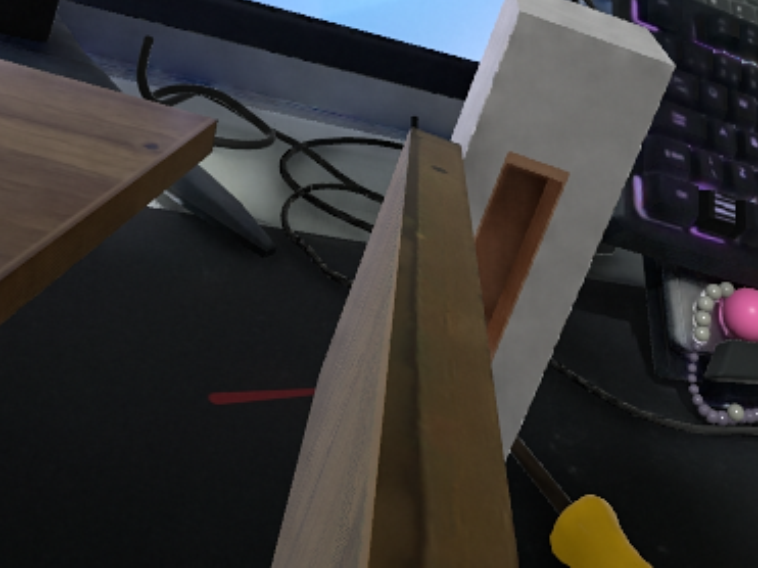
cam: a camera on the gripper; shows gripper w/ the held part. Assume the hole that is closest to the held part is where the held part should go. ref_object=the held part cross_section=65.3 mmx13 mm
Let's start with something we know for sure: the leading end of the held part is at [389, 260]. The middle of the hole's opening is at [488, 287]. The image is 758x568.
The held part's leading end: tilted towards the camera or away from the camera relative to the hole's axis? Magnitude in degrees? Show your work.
Leading end at [389, 260]
50 mm back along its center line: [378, 354]
If it were straight, that would be at [370, 389]
The difference has a component of 34.3 px towards the camera
At about 4.73 px/mm, that's 34.3 / 4.73 = 7.3 mm
Its tail end leans asin(7.3 / 50) = 8° that way, so its leading end points away from the camera
So: Away, 8°
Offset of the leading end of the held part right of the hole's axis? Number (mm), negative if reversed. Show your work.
Leading end at [389, 260], hole at [488, 287]
Gap along the axis ≈ 13.0 mm
Pushed straight in, it lands at [393, 235]
Its miss has a component of 96.8 px left
Scale that way ≈ 3.91 px/mm
Offset = 96.8 / 3.91 = 24.8 mm
So: -24.8
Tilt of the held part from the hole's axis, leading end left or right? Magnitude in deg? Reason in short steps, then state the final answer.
Leading end at [389, 260]
50 mm back along its center line: [378, 354]
If it were straight, that would be at [370, 389]
The difference has a component of 7.0 px right
At about 5.27 px/mm, that's 7.0 / 5.27 = 1.3 mm
Its tail end leans asin(1.3 / 50) = 1° that way, so its leading end points left
So: Left, 1°
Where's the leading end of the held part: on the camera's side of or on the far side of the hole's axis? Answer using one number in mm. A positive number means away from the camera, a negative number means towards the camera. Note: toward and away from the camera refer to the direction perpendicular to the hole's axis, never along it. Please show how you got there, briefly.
Leading end at [389, 260], hole at [488, 287]
Gap along the axis ≈ 13.0 mm
Pushed straight in, it lands at [393, 235]
Its miss has a component of 46.8 px towards the camera
Scale that way ≈ 3.59 px/mm
Offset = 46.8 / 3.59 = 13.0 mm
So: -13.0
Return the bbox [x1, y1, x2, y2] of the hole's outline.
[417, 162, 563, 406]
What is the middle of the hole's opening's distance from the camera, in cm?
25.6 cm
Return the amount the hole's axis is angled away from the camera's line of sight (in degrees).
30°
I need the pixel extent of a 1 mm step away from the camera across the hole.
3.6
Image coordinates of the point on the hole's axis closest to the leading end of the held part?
[489, 315]
